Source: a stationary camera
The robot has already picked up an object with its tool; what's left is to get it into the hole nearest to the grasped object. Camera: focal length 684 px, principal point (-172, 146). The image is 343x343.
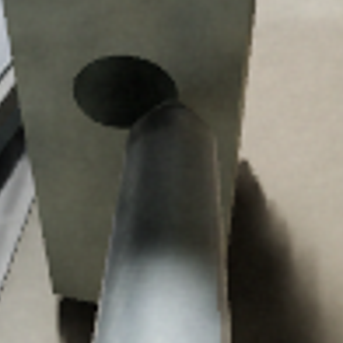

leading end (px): (171, 109)
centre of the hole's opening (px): (123, 94)
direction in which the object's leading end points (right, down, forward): [0.42, -0.44, 0.79]
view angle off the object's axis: 23 degrees
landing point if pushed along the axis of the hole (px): (172, 103)
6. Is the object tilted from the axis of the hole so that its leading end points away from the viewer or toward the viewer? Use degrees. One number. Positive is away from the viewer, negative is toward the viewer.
20
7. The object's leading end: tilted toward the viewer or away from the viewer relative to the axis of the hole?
away
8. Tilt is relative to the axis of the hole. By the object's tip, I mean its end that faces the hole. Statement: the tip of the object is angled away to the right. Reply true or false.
false
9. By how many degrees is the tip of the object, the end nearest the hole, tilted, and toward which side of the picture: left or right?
2° to the left
